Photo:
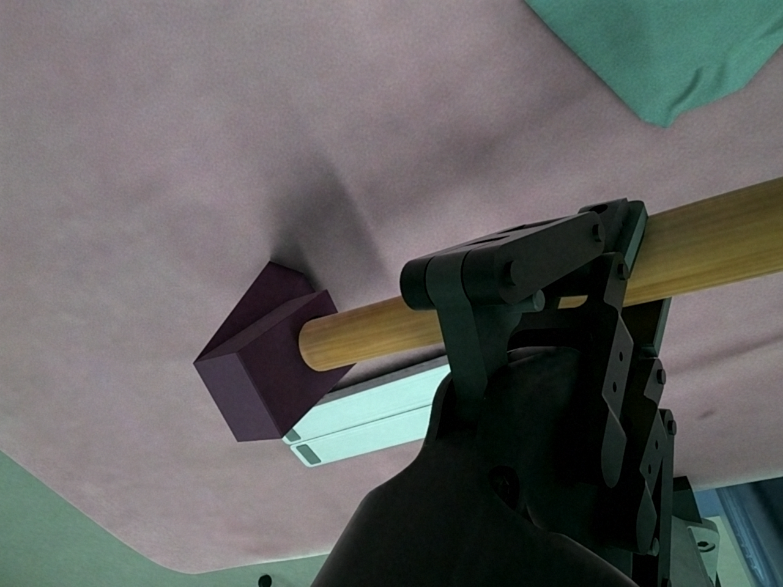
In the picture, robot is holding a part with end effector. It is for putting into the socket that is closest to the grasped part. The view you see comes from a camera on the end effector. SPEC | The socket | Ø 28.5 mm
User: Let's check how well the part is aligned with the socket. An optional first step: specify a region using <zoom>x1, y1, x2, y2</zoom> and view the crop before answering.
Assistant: <zoom>210, 180, 490, 460</zoom>
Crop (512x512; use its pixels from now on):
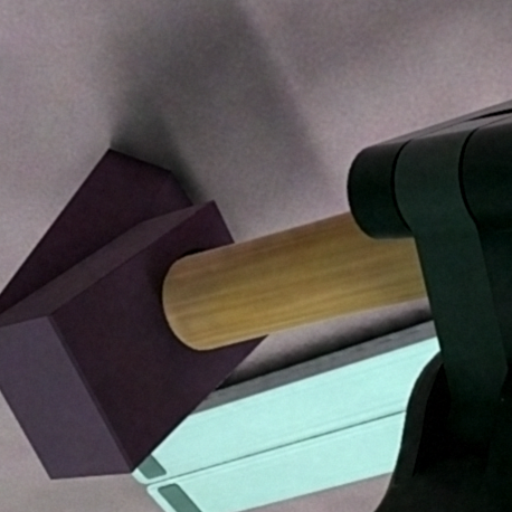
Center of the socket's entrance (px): [205, 293]
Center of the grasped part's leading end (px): [193, 303]
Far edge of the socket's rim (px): [235, 286]
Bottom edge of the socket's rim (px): [215, 339]
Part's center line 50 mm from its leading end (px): [337, 266]
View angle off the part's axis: 49 deg
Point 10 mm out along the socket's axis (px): [229, 288]
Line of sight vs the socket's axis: 47 deg
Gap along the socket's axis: 7.3 mm
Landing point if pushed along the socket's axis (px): [175, 308]
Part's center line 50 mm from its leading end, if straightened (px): [332, 272]
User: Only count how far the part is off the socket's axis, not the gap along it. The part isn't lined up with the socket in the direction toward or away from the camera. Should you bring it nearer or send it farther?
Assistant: Farther
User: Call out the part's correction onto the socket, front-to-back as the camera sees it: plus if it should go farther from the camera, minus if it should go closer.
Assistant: +13.8 mm
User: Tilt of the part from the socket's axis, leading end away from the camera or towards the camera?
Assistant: Towards
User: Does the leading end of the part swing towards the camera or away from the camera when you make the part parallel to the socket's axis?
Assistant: Away
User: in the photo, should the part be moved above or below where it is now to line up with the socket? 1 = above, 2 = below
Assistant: 1
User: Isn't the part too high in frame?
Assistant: No
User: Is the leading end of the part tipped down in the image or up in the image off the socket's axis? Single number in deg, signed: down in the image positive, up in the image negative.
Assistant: 1
